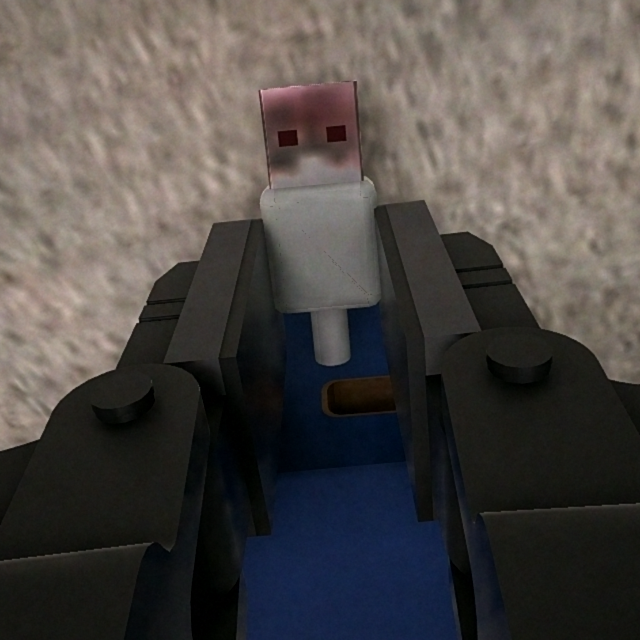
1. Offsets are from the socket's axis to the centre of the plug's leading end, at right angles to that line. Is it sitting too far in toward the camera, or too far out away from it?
Too far out away from it
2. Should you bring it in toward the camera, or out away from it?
In toward the camera
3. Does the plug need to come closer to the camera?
Yes.
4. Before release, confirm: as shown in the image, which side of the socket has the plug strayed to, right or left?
Left
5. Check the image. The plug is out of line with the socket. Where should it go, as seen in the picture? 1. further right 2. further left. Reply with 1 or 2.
1
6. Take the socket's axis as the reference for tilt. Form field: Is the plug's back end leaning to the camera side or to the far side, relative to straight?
The back end leans 13° to the far side.
